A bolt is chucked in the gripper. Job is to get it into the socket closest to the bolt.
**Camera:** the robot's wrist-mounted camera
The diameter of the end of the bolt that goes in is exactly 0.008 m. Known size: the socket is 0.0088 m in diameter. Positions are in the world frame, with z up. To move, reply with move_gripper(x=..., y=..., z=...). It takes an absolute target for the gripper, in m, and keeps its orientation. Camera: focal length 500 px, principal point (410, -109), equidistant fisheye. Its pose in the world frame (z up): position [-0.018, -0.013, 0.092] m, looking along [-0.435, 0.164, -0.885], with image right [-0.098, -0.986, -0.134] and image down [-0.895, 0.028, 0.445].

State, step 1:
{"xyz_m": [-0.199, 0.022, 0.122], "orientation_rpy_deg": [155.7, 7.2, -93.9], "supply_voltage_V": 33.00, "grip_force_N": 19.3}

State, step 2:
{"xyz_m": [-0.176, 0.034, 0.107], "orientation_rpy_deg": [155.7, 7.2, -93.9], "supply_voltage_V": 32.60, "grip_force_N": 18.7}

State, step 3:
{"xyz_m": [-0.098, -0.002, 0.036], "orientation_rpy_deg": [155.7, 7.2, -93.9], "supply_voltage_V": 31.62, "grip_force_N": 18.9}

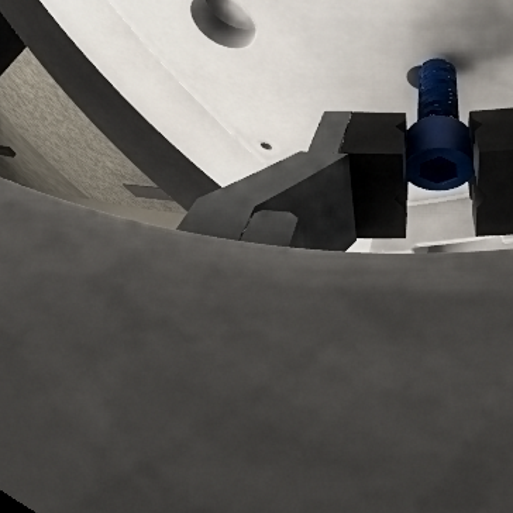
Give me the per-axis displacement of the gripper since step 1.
[0.101, -0.024, -0.086]
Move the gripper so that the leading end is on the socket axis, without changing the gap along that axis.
move_gripper(x=-0.103, y=0.001, z=0.036)
